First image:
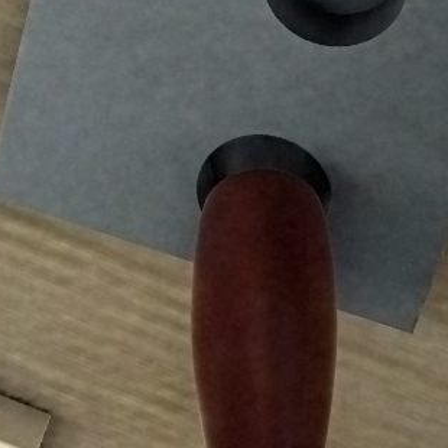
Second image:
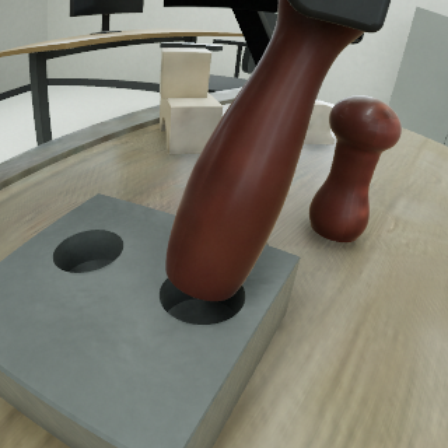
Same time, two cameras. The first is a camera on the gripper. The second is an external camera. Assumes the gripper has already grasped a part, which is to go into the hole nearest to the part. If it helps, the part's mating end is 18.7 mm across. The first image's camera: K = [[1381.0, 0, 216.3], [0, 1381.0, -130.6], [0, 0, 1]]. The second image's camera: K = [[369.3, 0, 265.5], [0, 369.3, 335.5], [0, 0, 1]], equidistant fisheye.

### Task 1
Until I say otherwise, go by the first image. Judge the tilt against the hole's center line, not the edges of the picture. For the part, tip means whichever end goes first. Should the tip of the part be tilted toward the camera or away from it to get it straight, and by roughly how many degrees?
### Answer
Away from the camera, 13°

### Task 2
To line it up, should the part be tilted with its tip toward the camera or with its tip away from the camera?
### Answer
Tilt it 13° with its tip away from the camera.

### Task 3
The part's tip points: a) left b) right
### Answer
a

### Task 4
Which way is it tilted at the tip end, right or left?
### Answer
left

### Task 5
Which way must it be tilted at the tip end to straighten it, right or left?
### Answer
right
